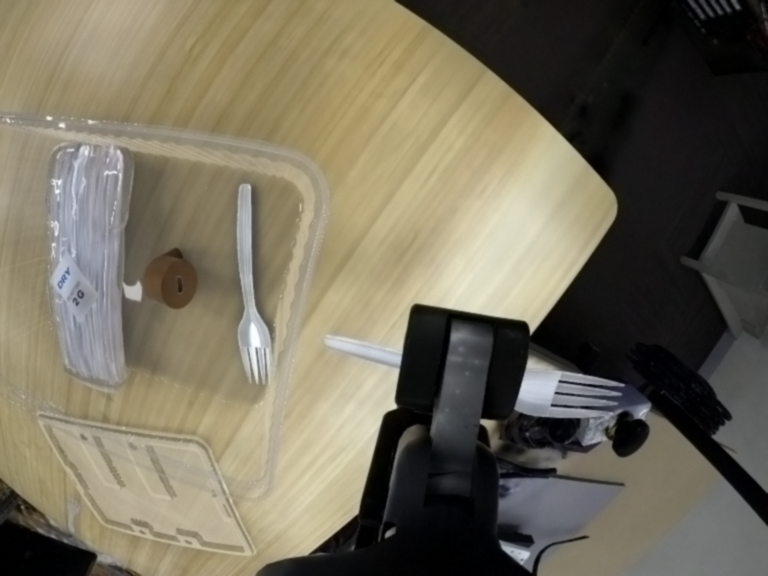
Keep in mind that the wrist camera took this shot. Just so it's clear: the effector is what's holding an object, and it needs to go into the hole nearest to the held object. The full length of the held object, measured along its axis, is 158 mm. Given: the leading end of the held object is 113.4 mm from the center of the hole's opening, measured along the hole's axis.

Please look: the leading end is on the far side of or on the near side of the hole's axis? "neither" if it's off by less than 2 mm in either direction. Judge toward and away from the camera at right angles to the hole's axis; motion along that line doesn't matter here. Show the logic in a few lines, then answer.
Leading end at (324, 340), hole at (180, 284)
Gap along the axis ≈ 113.4 mm
Pushed straight in, it lands at (185, 299)
Its miss has a component of 9.5 px to the far side
Scale that way ≈ 1.03 px/mm
Offset = 9.5 / 1.03 = 9.2 mm
Answer: far side
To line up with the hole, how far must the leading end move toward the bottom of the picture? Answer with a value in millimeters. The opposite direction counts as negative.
-8.5
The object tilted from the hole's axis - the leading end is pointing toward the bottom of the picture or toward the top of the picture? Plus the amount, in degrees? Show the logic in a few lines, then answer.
Leading end at (324, 340)
50 mm back along its center line: (413, 361)
If it were straight, that would be at (412, 363)
The difference has a component of 1.9 px toward the top of the picture
At about 1.98 px/mm, that's 1.9 / 1.98 = 1.0 mm
Its back end leans asin(1.0 / 50) = 1° that way, so its leading end points toward the bottom of the picture
Answer: down, 1 degree
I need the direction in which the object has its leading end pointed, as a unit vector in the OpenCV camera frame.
[-0.94, -0.16, 0.29]
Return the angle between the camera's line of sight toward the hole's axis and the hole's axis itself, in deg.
41 degrees
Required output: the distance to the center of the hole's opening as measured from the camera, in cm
26.1 cm
